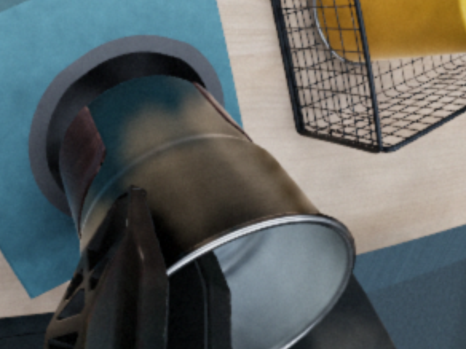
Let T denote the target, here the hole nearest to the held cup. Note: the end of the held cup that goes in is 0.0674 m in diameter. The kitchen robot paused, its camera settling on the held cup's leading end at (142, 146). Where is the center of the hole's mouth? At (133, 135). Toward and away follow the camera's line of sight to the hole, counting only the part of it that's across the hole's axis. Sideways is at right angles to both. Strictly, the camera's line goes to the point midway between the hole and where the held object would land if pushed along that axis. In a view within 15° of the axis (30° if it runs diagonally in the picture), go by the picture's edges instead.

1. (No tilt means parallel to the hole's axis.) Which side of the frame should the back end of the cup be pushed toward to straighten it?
Right
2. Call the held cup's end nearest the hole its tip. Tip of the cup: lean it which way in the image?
Left
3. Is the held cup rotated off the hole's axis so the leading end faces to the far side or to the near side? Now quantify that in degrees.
3.7° to the near side
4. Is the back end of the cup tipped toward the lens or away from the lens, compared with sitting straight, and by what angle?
Away from the lens, 3.7°
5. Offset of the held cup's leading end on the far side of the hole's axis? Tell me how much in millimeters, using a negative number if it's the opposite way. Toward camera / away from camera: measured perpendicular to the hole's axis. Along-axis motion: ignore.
-0.6
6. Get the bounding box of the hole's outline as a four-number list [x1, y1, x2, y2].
[46, 52, 211, 211]
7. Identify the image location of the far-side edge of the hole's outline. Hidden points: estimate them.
(178, 184)
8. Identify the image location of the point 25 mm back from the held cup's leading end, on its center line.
(165, 187)
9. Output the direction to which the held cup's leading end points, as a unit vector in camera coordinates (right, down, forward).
[-0.33, -0.52, 0.79]
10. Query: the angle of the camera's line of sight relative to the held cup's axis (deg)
41.5
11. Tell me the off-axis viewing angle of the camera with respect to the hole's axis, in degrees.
35.6
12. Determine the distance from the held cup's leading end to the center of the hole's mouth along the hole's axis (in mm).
10.0
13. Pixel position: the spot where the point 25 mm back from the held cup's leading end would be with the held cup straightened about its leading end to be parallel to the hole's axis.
(171, 178)
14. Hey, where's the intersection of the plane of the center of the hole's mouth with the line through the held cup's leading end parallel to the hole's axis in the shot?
(131, 135)
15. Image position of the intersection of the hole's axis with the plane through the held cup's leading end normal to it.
(143, 146)
